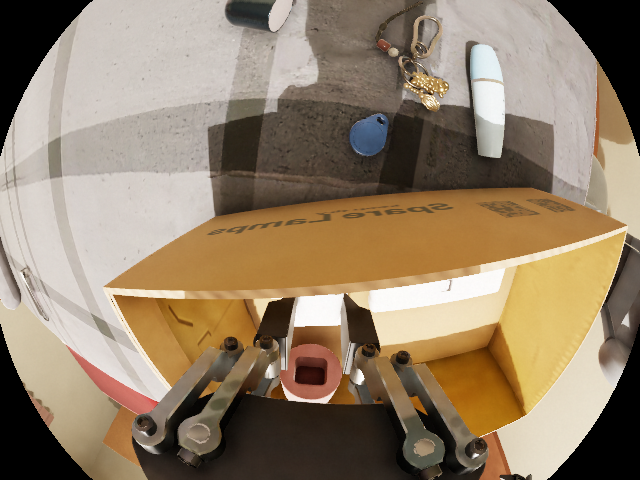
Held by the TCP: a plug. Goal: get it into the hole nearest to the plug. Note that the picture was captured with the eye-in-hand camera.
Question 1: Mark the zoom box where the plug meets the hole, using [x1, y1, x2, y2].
[260, 250, 400, 390]
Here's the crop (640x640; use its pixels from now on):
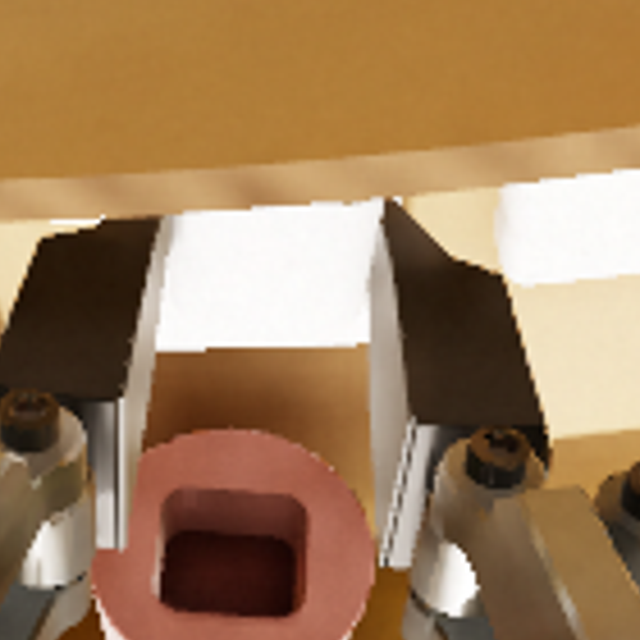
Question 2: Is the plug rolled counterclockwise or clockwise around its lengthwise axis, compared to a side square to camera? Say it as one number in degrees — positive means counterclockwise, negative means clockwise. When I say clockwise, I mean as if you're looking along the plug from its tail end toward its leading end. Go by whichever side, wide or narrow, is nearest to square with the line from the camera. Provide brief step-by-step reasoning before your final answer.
Across its leading end, its midline runs from [177, 263] to [357, 275]
Square to the camera, that would run from [177, 260] to [357, 278]
So it's rolled about 2° counterclockwise
So: 2
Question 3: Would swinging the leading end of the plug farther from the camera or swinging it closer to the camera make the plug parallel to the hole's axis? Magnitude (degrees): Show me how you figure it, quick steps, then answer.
If it were straight, the plug would be seen about 34° from end-on
It's seen about 40° from end-on
Its tail end leans 40 - 34 = 6° farther from the camera, so its leading end points closer to the camera
So: farther, 6 deg
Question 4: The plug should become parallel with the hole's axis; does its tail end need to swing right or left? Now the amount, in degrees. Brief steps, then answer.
Leading end at [267, 270]
10 mm back along its center line: [272, 224]
If it were straight, that would be at [272, 229]
The difference has a component of 1.4 px left
At about 7.27 px/mm, that's 1.4 / 7.27 = 0.2 mm
Its tail end leans asin(0.2 / 10) = 1° that way, so its leading end points right
So: right, 1 deg
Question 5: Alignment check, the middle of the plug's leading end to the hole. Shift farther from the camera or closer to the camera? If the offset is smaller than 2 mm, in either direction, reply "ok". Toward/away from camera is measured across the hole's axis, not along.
closer
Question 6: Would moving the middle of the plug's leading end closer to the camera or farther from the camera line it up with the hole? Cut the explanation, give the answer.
closer
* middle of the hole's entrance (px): [232, 551]
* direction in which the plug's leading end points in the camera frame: [-0.07, 0.84, 0.54]
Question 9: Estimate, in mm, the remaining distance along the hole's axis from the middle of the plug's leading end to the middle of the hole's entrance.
Unclear at this size: probably 67 to 89 mm. A closer look would settle it.
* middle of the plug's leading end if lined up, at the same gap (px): [254, 388]
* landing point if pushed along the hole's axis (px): [242, 461]
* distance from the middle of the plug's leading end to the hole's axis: 19.7 mm
